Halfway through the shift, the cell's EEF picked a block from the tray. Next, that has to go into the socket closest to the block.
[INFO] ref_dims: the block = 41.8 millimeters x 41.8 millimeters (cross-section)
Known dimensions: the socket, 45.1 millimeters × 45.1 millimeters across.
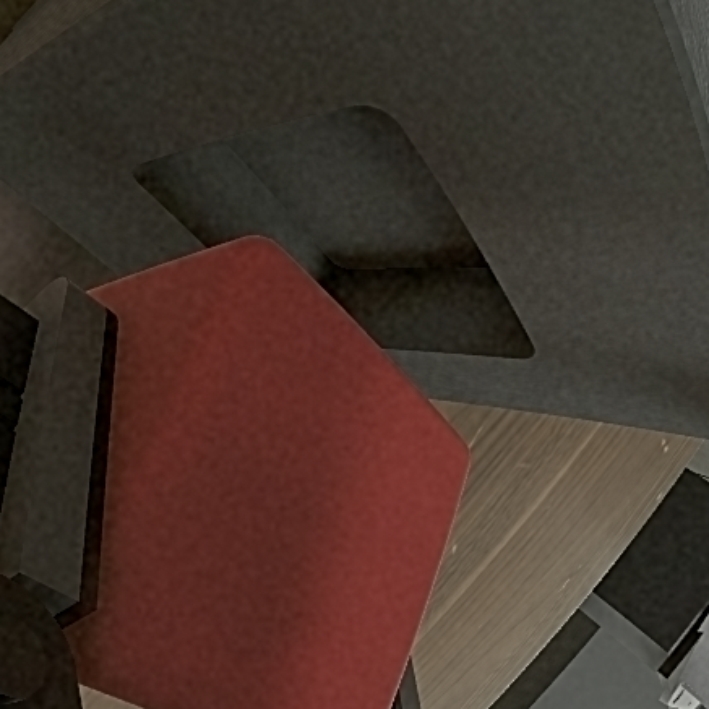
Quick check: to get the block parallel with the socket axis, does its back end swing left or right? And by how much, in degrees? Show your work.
Leading end at (258, 363)
30 mm back along its center line: (163, 591)
If it were straight, that would be at (145, 584)
The difference has a component of 18.9 px right
At about 8.83 px/mm, that's 18.9 / 8.83 = 2.1 mm
Its back end leans asin(2.1 / 30) = 4° that way, so its leading end points left
Final answer: 4° left

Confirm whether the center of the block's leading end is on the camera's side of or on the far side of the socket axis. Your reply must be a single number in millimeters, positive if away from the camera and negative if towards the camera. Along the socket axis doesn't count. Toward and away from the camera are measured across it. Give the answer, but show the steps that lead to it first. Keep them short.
Leading end at (258, 363), socket at (332, 254)
Gap along the axis ≈ 19.8 mm
Pushed straight in, it lands at (320, 240)
Its miss has a component of 7.2 px towards the camera
Scale that way ≈ 3.82 px/mm
Offset = 7.2 / 3.82 = 1.9 mm
Final answer: -1.9

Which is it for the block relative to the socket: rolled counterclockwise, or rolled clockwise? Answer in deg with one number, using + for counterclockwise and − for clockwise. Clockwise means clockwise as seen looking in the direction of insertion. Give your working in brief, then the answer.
Across its leading end, its midline runs from (137, 264) to (352, 444)
Matched to the socket, that would run from (146, 261) to (343, 444)
So it's rolled about 5° counterclockwise
Final answer: +5

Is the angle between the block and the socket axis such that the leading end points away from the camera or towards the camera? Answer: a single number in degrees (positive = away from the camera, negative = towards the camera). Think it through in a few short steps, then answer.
If it were straight, the block would be seen about 69° from end-on
It's seen about 65° from end-on
Its back end leans 69 - 65 = 4° towards the camera, so its leading end points away from the camera
Final answer: +4

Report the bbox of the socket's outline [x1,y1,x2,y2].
[122, 99, 541, 361]

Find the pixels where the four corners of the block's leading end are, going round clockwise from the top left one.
(51, 297), (267, 218), (479, 445), (252, 444)

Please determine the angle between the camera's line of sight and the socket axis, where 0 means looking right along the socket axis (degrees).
59

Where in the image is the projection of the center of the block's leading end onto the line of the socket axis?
(272, 376)
